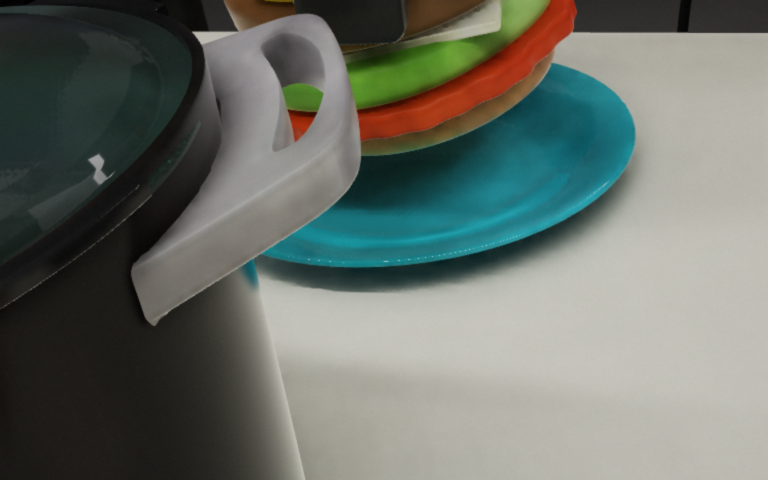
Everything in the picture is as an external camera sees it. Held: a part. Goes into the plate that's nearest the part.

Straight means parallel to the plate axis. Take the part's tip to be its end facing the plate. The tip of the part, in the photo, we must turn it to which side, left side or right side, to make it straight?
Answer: left

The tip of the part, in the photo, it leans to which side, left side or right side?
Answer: right

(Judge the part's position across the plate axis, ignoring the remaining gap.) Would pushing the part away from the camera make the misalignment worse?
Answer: Yes

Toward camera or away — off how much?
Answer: 15.6 mm away from the camera.

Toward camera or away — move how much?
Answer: 15.6 mm toward the camera.

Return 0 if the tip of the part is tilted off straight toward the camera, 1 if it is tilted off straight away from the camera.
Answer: 1

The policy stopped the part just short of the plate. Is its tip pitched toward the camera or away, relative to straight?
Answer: Its tip is pitched away from the camera.

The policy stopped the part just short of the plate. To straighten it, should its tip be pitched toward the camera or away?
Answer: Its tip should be pitched toward the camera.

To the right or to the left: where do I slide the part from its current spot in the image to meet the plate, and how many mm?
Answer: To the left, 5.1 mm

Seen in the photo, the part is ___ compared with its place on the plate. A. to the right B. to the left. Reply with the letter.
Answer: A

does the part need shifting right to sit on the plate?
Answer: no
